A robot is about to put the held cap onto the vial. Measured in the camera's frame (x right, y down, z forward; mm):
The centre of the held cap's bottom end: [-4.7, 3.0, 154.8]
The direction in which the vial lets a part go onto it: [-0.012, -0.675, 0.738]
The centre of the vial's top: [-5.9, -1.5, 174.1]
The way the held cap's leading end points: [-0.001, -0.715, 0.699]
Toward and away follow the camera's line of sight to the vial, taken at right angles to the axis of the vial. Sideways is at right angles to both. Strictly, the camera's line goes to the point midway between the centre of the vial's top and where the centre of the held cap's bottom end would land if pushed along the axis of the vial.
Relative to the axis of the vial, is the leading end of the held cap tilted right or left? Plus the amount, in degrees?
right, 1 deg

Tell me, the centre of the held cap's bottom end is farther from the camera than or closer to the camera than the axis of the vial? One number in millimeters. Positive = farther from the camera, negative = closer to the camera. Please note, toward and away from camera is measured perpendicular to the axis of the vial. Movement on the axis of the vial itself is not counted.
-9.7

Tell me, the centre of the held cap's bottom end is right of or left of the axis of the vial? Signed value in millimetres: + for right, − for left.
+0.7

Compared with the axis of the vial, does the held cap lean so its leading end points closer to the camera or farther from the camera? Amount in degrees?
closer, 3 deg
